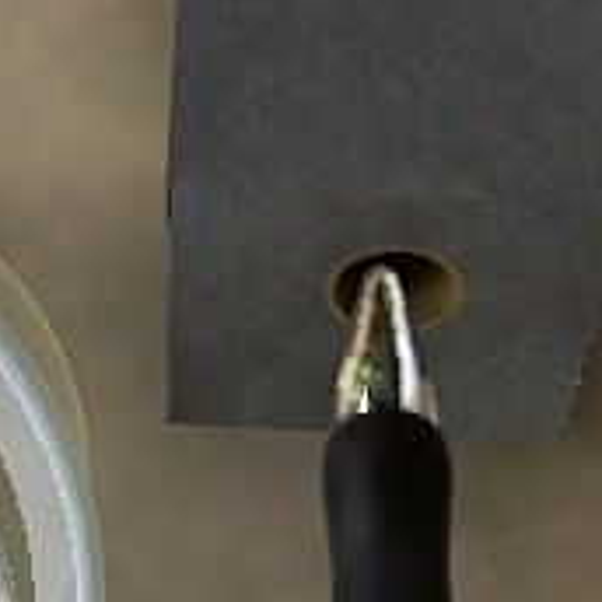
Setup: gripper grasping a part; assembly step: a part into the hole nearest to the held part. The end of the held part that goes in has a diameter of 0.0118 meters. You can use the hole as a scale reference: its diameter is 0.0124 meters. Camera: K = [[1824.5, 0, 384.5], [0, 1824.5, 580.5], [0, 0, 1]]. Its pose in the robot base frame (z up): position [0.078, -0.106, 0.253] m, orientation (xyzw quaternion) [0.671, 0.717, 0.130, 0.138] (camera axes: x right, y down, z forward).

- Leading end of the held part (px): (380, 273)
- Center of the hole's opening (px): (393, 291)
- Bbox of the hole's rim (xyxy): [332, 251, 454, 329]
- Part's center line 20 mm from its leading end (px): (386, 457)
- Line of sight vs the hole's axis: 51°
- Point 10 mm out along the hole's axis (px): (395, 371)
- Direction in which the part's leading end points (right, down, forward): [-0.03, -0.89, 0.45]
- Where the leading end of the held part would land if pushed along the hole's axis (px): (379, 206)
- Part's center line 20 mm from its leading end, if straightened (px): (383, 450)

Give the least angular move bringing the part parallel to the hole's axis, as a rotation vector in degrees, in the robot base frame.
[1, -3, 0]

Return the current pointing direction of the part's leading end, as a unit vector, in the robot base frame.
[-0.66, -0.09, -0.75]

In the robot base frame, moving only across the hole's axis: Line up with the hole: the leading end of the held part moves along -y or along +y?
+y

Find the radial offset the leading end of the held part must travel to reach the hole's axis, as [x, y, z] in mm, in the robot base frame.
[10.0, 1.9, -8.0]

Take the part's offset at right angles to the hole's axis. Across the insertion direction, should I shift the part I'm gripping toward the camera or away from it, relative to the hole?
I should shift it away from the camera.

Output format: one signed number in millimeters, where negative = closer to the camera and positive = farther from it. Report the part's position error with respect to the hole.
-13

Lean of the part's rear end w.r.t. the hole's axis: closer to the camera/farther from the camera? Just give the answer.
Farther

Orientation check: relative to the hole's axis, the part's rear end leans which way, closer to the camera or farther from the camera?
Farther
